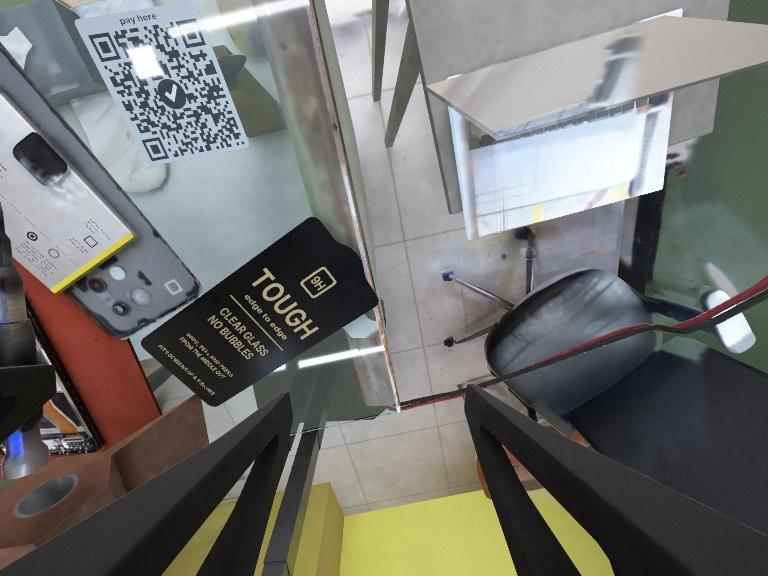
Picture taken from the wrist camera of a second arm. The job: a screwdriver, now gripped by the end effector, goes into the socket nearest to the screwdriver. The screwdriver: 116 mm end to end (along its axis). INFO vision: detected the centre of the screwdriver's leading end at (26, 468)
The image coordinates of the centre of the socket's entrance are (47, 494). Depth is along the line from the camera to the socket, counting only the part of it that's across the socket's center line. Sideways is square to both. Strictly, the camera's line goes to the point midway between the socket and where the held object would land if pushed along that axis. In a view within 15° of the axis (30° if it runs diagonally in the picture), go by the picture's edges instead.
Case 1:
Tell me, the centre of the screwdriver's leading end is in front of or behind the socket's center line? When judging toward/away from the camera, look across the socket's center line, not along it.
In front
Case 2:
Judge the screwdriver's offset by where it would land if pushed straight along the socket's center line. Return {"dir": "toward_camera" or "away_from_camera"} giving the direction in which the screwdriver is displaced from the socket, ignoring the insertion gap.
{"dir": "toward_camera"}
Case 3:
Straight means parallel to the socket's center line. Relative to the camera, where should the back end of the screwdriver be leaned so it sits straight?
Toward the camera
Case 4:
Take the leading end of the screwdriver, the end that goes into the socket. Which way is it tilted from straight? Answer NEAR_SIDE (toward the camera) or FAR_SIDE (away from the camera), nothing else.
NEAR_SIDE
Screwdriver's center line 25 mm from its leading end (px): (21, 416)
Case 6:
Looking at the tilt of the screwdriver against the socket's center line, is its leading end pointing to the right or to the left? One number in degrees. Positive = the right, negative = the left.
-9.7
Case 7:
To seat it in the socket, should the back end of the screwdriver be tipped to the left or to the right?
left
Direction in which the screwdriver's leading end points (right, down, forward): [-0.10, 0.99, 0.14]
